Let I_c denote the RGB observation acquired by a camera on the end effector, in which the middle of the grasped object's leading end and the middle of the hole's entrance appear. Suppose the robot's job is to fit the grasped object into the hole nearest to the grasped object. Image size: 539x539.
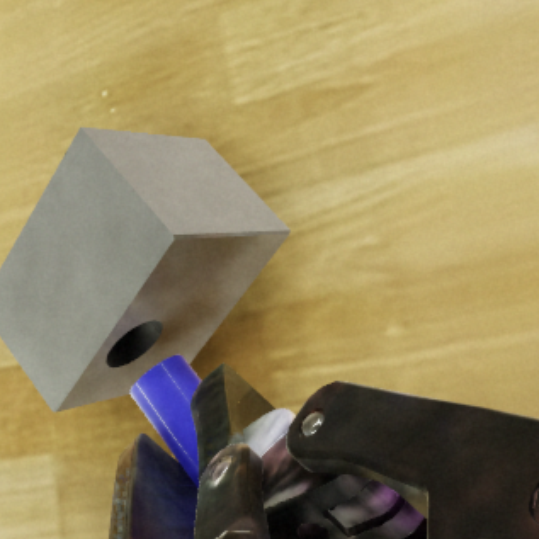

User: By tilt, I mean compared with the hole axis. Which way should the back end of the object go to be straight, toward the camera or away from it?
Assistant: Toward the camera, by 7°.
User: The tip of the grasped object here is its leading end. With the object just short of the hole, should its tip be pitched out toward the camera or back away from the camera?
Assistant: Back away from the camera
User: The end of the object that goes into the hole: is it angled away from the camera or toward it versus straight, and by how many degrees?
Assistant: Toward the camera, 7°
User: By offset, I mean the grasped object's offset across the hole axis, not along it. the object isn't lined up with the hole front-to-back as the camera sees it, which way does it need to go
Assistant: forward, toward the camera
